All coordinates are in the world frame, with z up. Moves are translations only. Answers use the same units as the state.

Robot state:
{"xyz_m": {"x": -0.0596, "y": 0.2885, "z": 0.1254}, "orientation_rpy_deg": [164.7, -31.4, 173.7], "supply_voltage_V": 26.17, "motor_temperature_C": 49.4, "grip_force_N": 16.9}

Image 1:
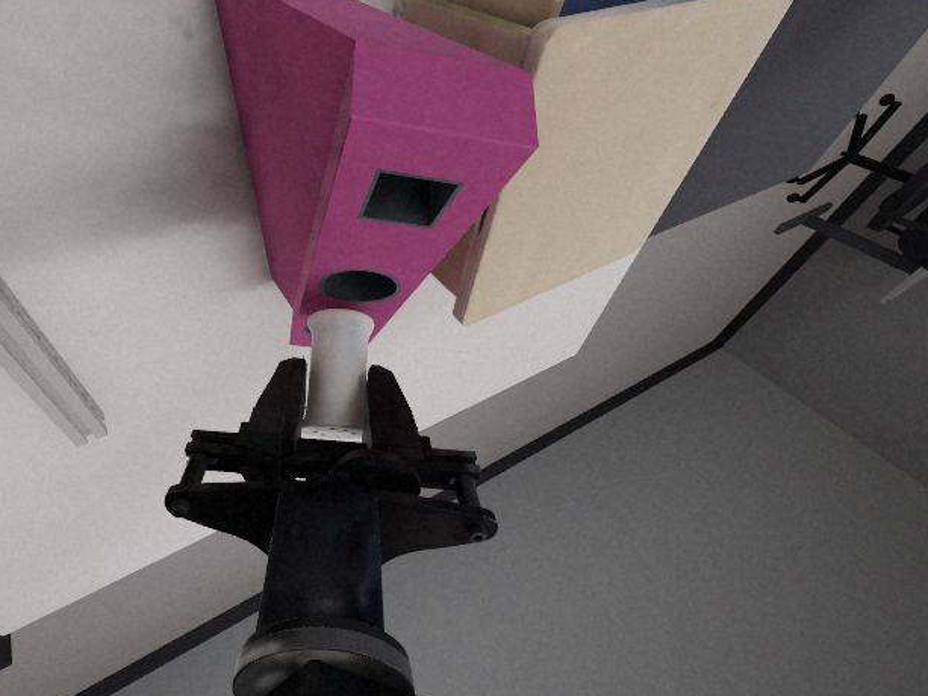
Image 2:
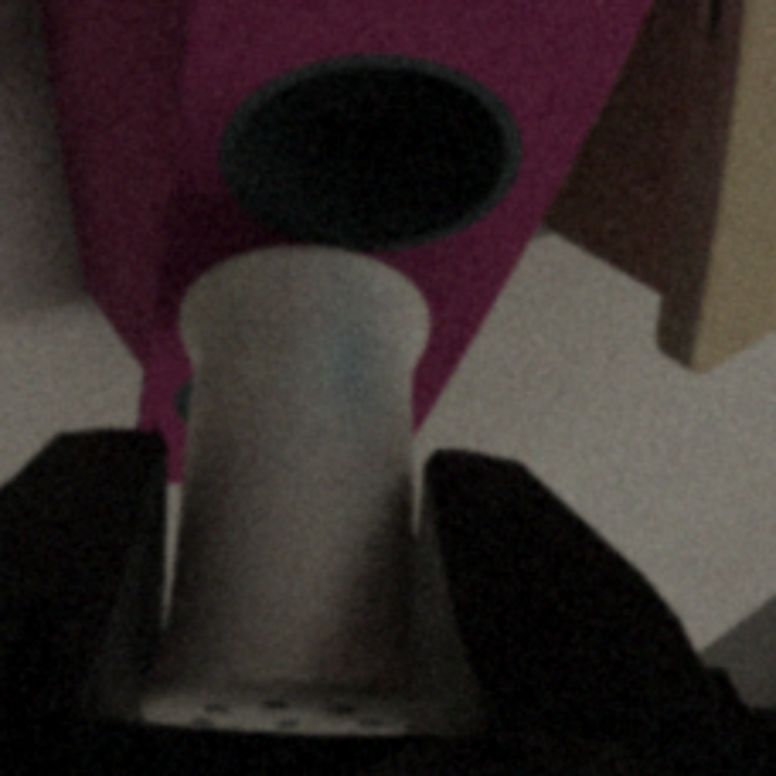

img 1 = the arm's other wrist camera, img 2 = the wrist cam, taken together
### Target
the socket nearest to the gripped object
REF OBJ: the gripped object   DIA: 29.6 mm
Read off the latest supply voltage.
26.17 V
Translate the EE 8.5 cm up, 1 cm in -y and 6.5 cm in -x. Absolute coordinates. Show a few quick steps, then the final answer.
Now at {"x": -0.0596, "y": 0.2885, "z": 0.1254}
Move by {"x": -0.0650, "y": -0.0100, "z": 0.0850}
x: -0.0596 - 0.0650 = -0.1246
y: 0.2885 - 0.0100 = 0.2785
z: 0.1254 + 0.0850 = 0.2104
=> {"x": -0.1246, "y": 0.2785, "z": 0.2104}
